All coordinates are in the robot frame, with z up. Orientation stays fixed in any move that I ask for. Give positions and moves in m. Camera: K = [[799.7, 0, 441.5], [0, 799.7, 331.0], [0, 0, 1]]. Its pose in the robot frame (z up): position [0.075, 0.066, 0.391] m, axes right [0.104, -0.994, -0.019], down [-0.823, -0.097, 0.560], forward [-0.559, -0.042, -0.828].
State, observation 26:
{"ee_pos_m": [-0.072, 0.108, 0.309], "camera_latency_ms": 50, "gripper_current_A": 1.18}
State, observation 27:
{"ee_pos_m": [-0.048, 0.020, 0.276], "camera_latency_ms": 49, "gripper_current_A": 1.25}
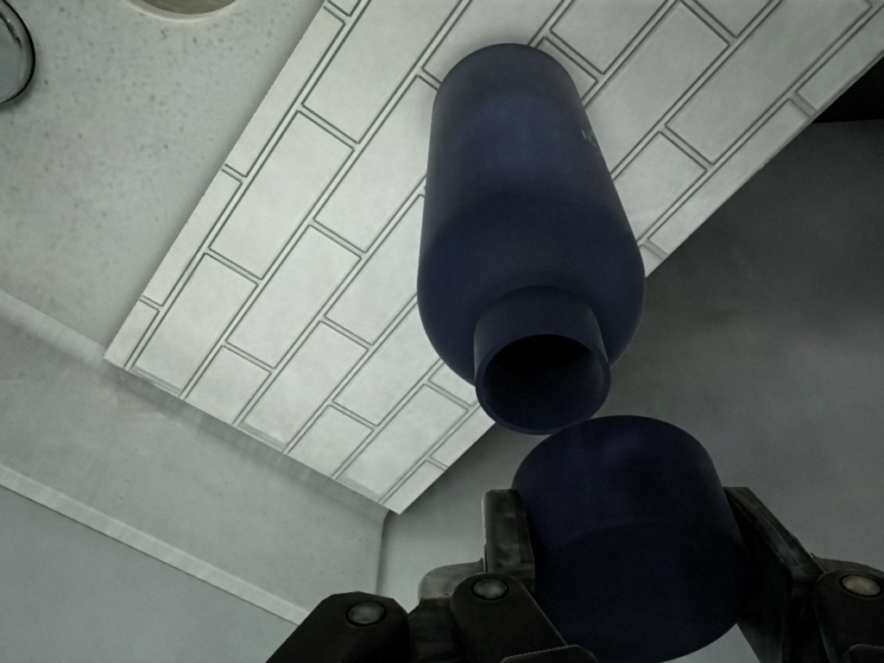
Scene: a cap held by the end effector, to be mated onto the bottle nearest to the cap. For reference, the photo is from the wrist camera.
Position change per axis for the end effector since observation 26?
[0.024, -0.088, -0.033]
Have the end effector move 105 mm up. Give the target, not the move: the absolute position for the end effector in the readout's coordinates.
[-0.048, 0.020, 0.381]
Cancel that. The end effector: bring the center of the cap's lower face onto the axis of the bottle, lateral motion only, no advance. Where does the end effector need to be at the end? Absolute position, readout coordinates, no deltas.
[-0.060, 0.028, 0.276]
